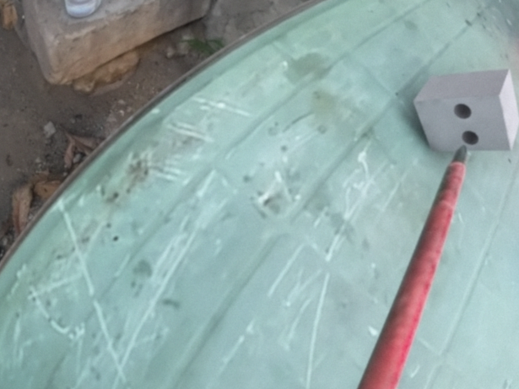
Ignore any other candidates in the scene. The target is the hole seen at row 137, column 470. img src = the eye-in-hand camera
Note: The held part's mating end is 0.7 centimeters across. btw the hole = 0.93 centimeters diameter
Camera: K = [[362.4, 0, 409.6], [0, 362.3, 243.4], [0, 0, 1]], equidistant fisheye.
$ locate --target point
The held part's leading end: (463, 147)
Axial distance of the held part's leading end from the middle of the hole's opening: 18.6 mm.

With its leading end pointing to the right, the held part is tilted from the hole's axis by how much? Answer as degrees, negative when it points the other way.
-2.2
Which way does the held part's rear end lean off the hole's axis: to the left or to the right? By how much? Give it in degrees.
2.2° right
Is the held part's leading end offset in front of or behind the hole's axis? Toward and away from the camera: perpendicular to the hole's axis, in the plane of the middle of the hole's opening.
In front
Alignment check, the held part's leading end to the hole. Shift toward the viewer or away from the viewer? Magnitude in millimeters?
8.1 mm away
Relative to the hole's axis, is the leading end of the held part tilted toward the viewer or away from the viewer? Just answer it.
Away
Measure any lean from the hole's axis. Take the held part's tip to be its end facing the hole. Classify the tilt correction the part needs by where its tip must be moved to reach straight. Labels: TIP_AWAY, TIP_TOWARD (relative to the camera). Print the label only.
TIP_TOWARD
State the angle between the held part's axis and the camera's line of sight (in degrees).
27.1
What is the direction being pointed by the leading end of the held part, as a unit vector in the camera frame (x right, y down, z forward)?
[0.27, -0.65, 0.72]
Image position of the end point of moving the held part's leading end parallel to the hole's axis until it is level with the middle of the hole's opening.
(472, 126)
